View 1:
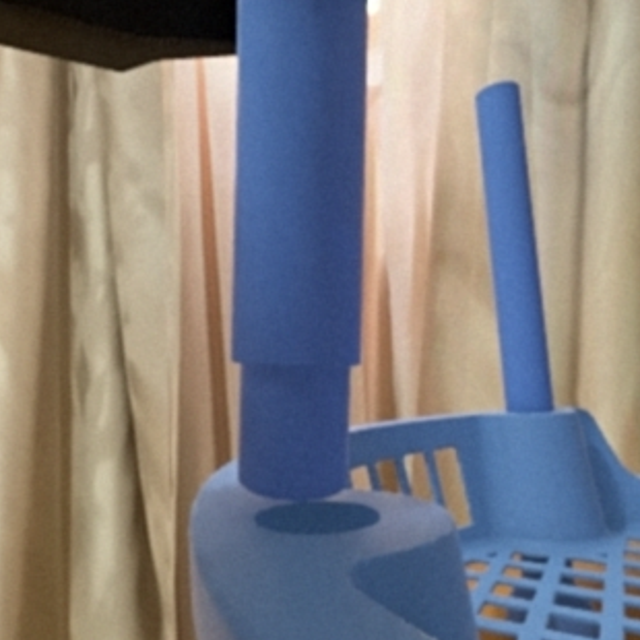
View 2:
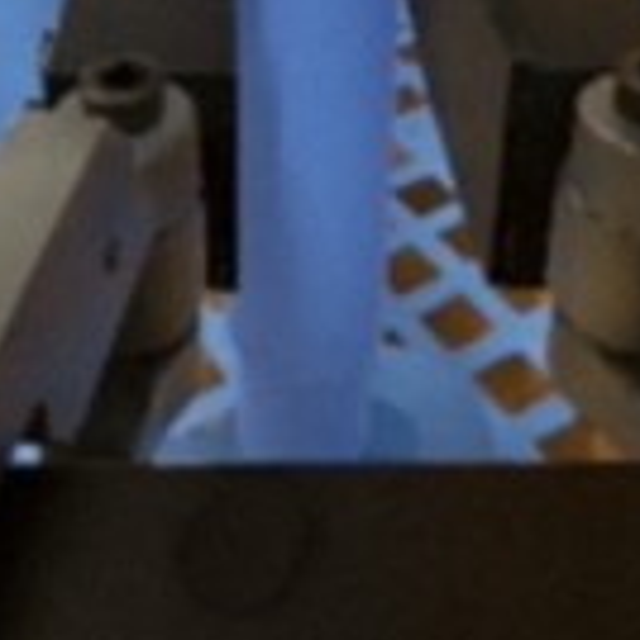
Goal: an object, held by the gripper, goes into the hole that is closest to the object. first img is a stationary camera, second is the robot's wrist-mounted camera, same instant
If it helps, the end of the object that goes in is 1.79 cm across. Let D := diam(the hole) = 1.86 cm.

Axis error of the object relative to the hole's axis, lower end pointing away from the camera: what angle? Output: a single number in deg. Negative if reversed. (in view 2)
-1
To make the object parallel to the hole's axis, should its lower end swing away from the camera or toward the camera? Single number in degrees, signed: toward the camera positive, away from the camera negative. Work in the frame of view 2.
-1
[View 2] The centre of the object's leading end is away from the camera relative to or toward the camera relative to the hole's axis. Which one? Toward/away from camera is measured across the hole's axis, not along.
Away
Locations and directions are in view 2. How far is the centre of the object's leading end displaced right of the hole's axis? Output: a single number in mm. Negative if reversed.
-7
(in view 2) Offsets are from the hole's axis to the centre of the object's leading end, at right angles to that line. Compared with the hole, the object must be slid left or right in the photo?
Right
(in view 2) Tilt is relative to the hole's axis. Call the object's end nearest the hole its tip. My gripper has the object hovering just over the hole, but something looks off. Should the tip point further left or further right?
Further right.
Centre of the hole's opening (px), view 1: x=316, y=515
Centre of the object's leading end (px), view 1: x=292, y=485
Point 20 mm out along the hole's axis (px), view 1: x=307, y=382
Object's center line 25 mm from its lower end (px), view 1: x=295, y=332
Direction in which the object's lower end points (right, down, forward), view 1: [-0.02, 1.00, 0.00]
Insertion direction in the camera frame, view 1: [0.06, 0.99, -0.09]
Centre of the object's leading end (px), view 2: x=301, y=433
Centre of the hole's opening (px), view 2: x=355, y=449
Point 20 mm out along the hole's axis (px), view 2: x=341, y=341
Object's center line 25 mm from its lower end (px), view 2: x=303, y=291
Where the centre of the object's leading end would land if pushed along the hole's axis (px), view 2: x=303, y=451
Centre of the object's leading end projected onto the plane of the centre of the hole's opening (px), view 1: x=293, y=506
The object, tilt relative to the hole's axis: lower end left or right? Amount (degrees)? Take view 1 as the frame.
5° left
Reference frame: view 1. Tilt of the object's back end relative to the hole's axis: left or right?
Right
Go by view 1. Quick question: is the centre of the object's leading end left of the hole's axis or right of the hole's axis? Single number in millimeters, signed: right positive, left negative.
-3
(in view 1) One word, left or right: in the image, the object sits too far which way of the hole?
left
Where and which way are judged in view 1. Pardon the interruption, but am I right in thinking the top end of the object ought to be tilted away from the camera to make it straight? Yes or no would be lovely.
Yes
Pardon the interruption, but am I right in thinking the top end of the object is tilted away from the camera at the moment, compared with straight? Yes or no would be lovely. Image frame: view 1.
No
